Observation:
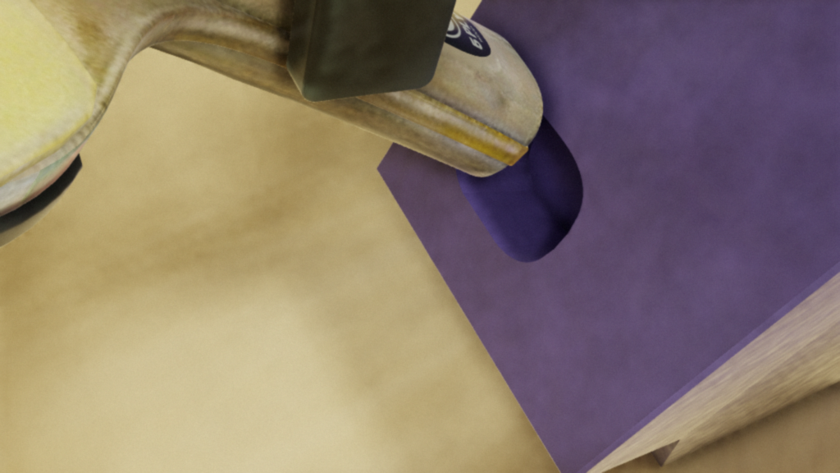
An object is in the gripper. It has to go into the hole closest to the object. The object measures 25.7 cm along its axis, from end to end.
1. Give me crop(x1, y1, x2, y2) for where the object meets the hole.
crop(280, 0, 690, 410)
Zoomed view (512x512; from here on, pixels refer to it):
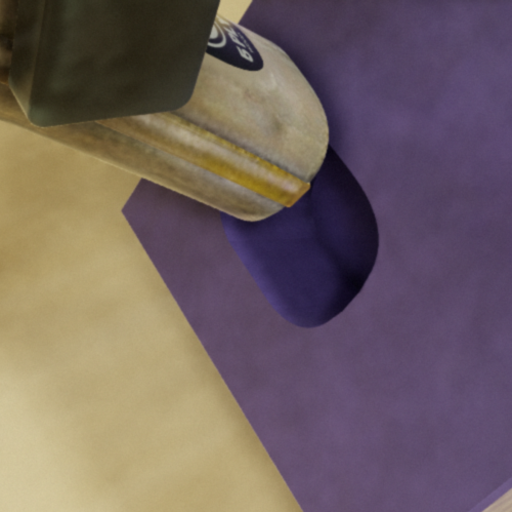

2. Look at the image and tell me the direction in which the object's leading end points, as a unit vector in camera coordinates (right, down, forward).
[0.65, 0.17, 0.74]

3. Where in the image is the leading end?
(257, 130)

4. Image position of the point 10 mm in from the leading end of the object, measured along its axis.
(222, 112)

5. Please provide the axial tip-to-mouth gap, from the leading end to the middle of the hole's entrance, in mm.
2.8 mm

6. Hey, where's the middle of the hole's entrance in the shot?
(292, 220)

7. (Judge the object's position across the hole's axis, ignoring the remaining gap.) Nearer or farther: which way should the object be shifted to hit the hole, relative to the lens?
Nearer

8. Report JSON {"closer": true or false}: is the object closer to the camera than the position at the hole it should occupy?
{"closer": false}

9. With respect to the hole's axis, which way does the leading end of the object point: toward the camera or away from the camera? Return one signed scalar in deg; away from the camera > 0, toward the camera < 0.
+6

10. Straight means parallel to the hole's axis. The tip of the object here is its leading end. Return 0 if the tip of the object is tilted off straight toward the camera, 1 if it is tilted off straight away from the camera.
1

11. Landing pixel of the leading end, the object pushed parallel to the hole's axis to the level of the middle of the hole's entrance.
(268, 130)

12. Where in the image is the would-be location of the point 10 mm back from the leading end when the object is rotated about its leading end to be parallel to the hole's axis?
(215, 127)
